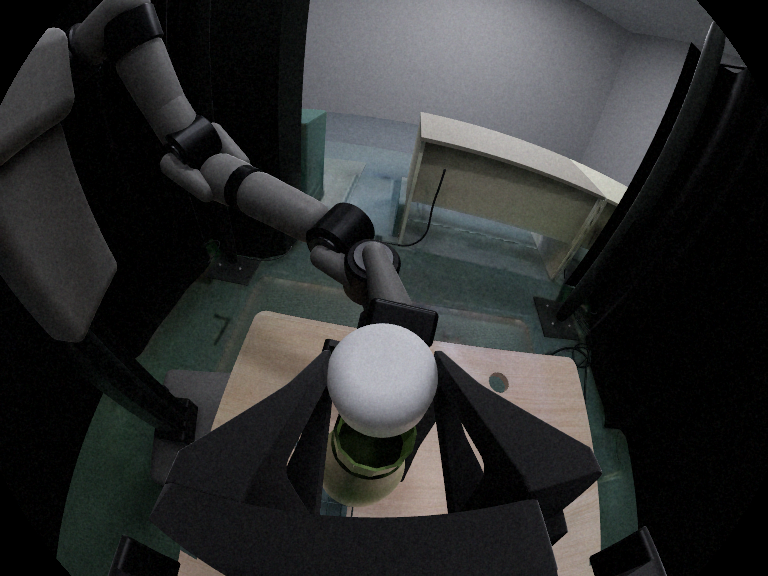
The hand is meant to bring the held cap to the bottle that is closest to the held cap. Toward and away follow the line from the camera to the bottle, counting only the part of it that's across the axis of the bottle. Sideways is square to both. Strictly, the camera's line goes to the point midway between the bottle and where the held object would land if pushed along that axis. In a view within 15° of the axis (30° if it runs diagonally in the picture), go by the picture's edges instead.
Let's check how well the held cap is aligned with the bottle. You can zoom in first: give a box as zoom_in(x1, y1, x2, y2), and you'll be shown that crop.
zoom_in(280, 300, 500, 520)
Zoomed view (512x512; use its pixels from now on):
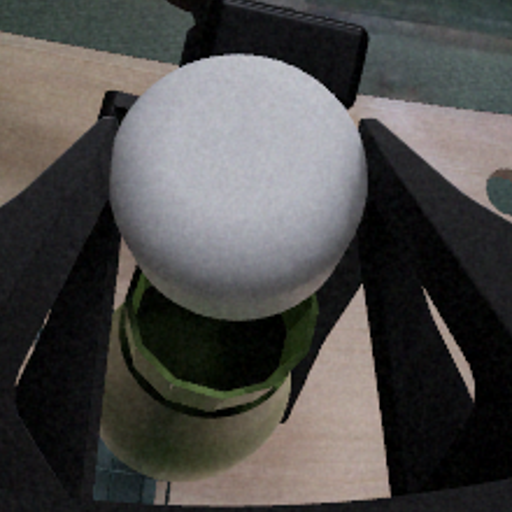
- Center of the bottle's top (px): (223, 304)
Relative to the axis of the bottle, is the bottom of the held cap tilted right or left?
Right
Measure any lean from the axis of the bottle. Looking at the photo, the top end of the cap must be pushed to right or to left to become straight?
right
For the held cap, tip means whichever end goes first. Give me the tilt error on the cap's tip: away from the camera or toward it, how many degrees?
Away from the camera, 7°
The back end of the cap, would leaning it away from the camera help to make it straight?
Yes
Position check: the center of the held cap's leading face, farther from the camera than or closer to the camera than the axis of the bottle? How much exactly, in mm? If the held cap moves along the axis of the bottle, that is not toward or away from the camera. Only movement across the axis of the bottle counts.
Farther, 16 mm
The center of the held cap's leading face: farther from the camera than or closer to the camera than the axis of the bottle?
Farther
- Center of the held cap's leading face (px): (237, 210)
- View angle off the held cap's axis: 18°
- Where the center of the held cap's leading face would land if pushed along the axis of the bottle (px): (231, 226)
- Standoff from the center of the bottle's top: 9 mm
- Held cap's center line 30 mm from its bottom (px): (240, 149)
